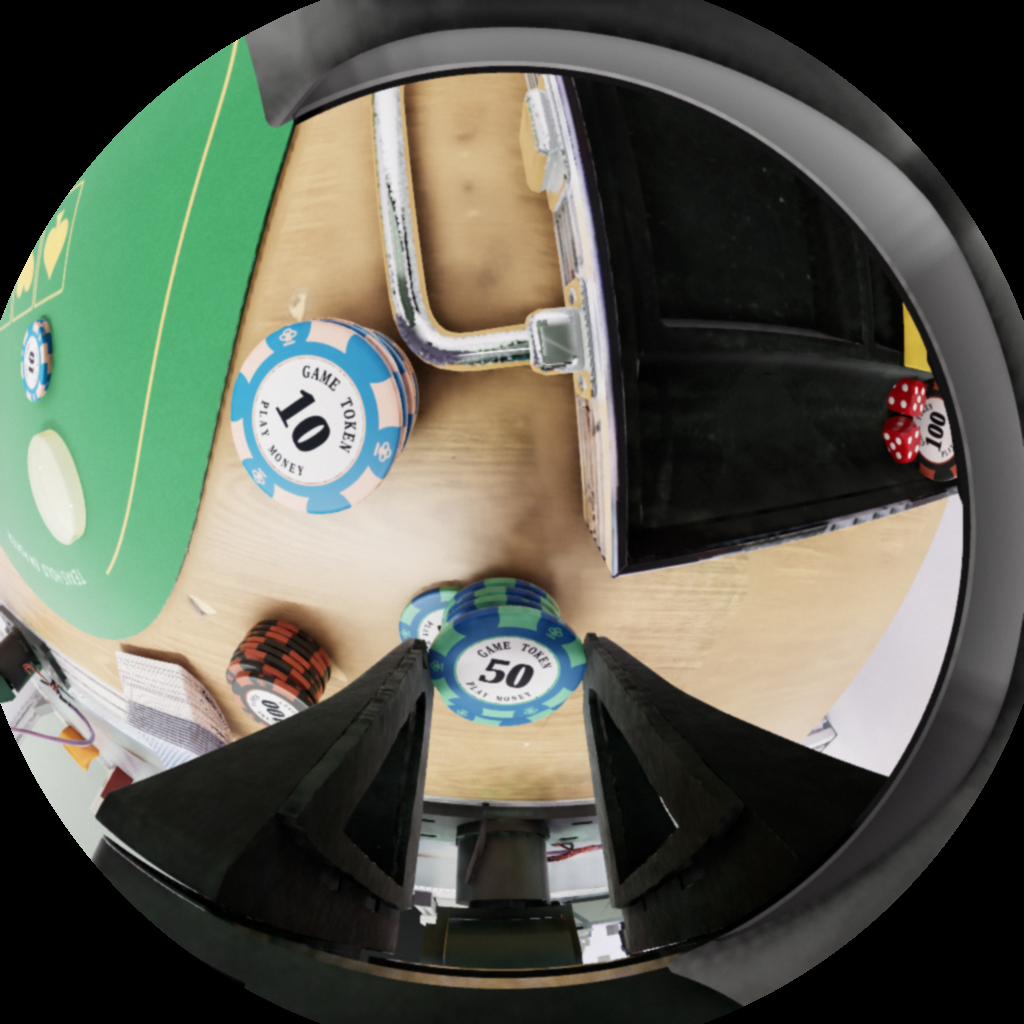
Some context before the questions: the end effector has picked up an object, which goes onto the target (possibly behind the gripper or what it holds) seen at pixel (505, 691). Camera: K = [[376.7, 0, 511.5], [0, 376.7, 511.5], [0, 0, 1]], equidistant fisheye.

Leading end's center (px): (506, 664)
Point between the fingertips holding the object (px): (507, 659)
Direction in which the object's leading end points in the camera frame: [-0.03, -0.40, 0.92]
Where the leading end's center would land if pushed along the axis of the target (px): (506, 653)
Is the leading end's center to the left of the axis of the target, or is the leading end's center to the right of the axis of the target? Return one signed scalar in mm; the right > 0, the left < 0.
+0.7
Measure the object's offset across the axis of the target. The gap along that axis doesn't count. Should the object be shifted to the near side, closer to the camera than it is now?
No
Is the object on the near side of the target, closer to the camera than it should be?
Yes
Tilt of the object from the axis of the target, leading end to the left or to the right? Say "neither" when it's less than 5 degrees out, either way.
neither
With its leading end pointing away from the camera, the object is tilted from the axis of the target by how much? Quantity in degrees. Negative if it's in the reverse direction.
+1
